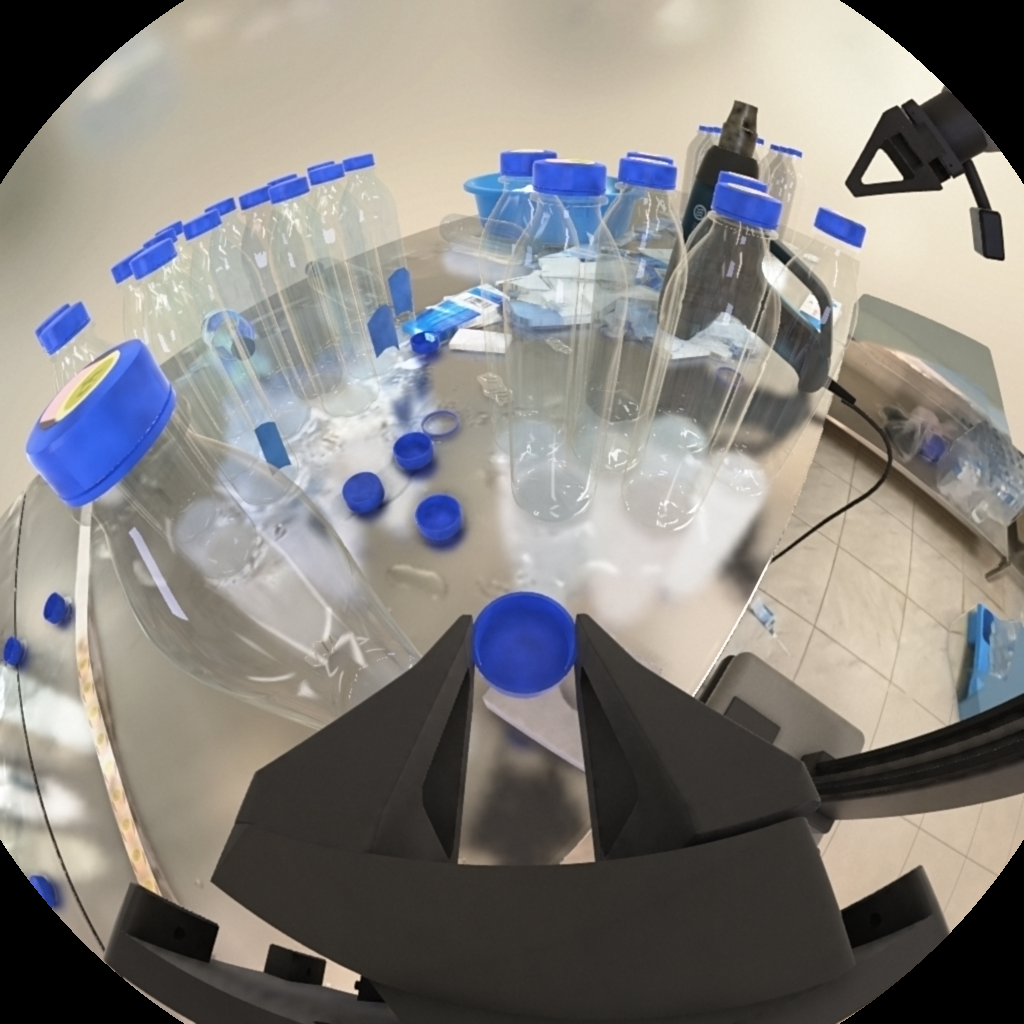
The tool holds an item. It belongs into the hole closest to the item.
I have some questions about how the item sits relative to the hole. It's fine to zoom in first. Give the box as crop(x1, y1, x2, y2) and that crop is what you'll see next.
crop(300, 430, 670, 800)
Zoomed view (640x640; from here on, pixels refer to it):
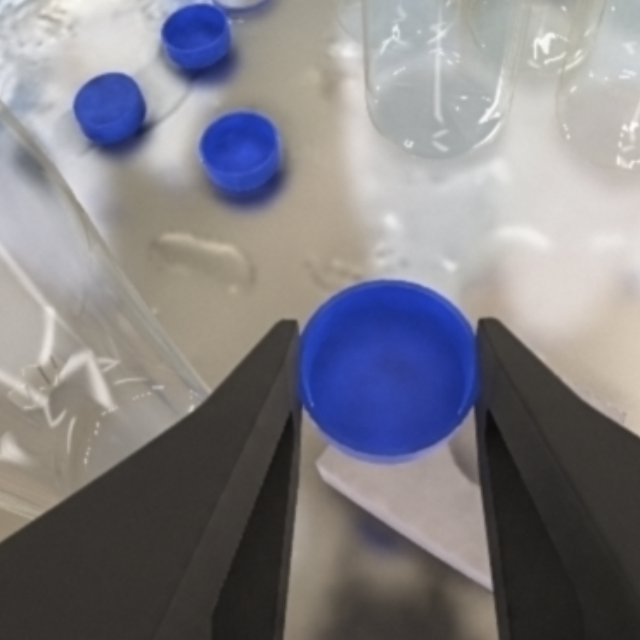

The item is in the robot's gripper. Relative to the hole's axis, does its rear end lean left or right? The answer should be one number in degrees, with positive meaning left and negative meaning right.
-1.0

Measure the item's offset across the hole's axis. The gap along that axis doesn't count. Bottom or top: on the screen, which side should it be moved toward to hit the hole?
top

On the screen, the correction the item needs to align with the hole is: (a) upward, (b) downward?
(a) upward
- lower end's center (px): (387,383)
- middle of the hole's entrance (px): (507,435)
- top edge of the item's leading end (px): (386,304)
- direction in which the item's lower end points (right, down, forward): [0.01, 0.57, 0.82]
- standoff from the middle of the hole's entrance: 72.0 mm
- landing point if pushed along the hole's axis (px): (387,462)
